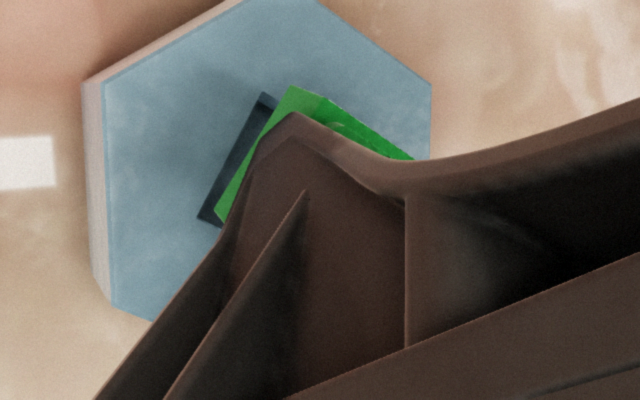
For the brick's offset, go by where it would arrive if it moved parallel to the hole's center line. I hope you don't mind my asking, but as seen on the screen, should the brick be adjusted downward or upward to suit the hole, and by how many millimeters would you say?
Downward, 2 mm
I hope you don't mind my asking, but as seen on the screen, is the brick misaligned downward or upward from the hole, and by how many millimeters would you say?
Upward, 2 mm
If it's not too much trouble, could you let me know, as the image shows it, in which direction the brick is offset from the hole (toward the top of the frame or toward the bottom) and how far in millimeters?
Toward the top of the frame, 2 mm
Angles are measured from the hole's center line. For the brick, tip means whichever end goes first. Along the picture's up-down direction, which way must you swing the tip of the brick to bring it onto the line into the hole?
Downward
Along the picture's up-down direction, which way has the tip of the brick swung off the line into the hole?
Upward
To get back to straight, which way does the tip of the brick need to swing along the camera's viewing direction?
Toward the camera
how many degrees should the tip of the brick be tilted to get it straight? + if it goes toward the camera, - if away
+2°
